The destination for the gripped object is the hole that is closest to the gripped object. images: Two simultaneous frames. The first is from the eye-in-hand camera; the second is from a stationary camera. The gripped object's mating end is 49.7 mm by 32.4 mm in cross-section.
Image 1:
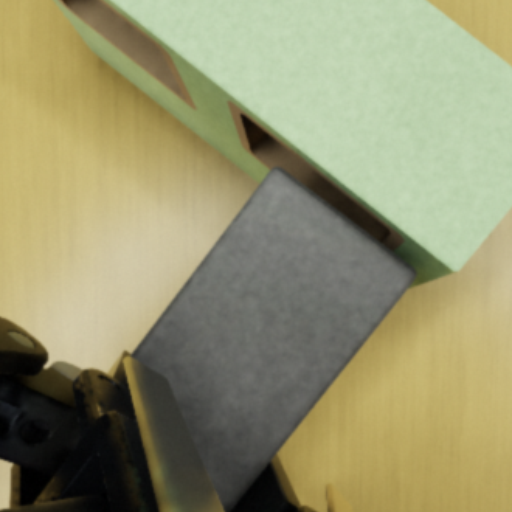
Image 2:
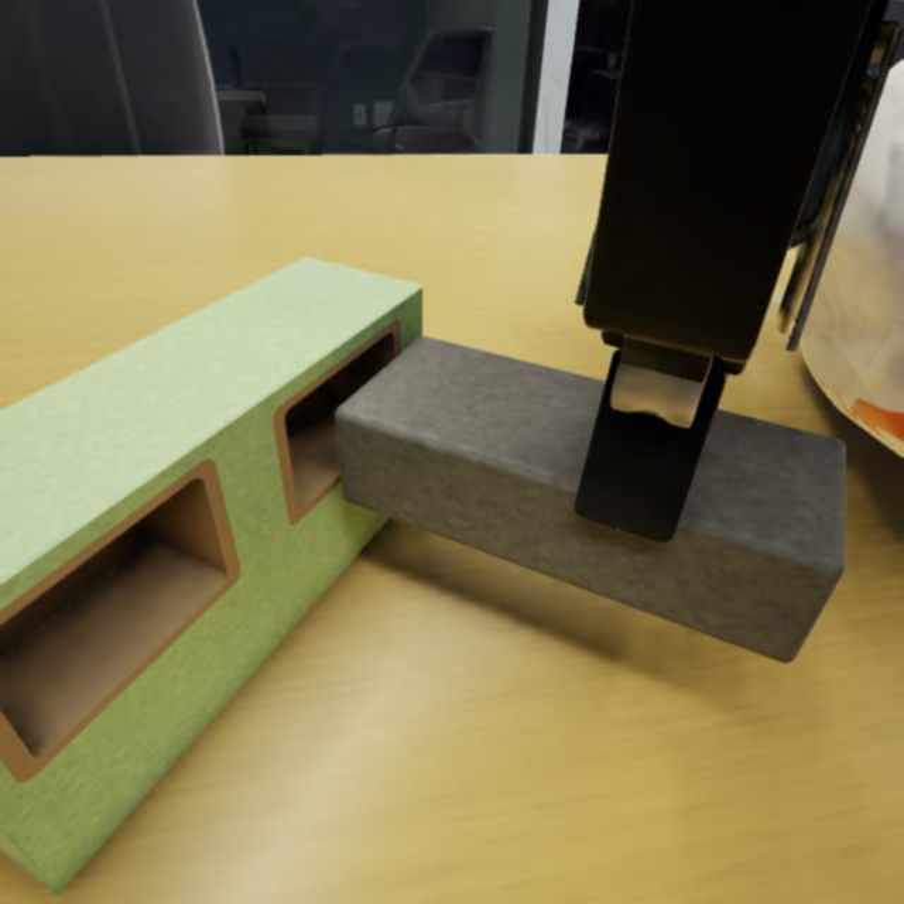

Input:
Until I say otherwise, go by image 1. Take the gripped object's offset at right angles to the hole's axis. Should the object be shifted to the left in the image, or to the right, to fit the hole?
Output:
It should be shifted to the left.
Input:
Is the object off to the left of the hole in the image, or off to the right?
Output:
It's off to the right.
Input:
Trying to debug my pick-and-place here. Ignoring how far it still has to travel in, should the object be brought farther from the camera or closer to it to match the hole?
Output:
Closer
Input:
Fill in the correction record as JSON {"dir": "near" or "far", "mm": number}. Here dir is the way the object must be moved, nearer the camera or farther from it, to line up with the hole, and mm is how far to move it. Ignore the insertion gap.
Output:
{"dir": "near", "mm": 4.3}
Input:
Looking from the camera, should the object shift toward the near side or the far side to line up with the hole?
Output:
Near side
